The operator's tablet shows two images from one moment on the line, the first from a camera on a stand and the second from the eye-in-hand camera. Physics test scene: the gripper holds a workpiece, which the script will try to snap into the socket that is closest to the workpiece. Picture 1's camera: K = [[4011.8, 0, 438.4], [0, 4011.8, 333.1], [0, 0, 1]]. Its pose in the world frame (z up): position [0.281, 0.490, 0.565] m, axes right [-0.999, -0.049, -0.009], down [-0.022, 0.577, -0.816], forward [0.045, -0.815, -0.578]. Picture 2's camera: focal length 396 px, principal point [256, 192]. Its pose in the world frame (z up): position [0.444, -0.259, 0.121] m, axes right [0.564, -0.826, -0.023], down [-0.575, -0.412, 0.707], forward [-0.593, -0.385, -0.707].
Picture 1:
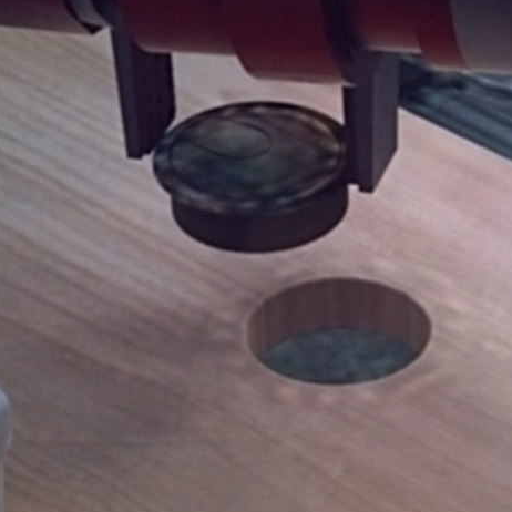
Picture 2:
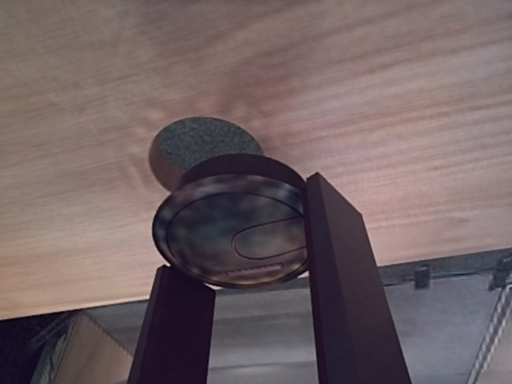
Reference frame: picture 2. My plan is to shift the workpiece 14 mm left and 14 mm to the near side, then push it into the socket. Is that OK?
Not yet. That move goes the wrong way. Shift the workpiece 14 mm left and 14 mm to the far side. Then guide it straight in.
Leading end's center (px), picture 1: [260, 204]
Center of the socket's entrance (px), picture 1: [338, 329]
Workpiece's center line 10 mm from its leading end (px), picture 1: [258, 169]
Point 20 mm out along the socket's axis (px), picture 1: [336, 261]
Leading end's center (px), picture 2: [243, 206]
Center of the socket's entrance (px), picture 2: [207, 166]
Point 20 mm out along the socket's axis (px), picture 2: [201, 204]
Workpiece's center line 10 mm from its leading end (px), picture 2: [241, 232]
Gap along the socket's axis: 32 mm
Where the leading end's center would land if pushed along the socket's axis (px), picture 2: [247, 142]
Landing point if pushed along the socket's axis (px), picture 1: [264, 313]
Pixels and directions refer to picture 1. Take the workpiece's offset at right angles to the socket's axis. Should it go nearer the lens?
Yes
